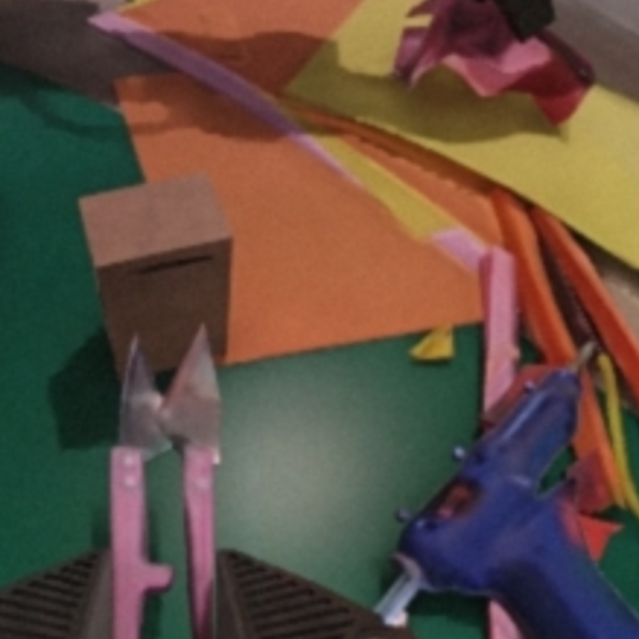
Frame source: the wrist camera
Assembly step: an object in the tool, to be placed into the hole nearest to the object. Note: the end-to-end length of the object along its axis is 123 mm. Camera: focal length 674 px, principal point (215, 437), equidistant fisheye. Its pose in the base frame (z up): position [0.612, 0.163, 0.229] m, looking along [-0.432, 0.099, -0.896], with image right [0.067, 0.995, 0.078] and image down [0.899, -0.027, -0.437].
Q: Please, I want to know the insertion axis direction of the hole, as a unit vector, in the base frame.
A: [-0.98, -0.21, 0.00]

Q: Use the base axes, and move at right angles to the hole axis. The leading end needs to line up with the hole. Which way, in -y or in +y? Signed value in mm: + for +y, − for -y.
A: +6

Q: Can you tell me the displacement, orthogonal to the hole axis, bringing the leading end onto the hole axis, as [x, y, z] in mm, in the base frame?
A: [-1.3, 5.8, -1.8]

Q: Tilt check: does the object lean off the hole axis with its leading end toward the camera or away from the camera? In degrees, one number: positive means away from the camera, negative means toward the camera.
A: +9

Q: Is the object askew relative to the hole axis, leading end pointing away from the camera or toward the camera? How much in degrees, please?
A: away, 9 degrees

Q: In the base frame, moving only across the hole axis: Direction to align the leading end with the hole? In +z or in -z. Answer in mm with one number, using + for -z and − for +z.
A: +2

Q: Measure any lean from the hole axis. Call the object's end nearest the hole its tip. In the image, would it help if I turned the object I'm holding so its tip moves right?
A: No

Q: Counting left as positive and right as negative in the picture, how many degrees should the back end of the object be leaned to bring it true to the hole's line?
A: -13°

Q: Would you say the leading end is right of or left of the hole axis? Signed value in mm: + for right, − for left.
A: -5

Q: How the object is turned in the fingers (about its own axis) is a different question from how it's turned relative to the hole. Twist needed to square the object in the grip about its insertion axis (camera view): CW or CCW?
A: CW

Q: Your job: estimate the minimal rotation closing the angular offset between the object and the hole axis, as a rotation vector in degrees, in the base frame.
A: [-1, 6, 14]

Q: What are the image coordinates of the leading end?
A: (169, 326)

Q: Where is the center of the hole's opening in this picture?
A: (169, 264)

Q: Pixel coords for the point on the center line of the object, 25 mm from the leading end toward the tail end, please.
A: (170, 396)

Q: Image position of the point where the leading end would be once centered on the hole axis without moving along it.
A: (189, 325)

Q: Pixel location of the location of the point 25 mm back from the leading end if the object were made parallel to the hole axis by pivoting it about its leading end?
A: (192, 398)
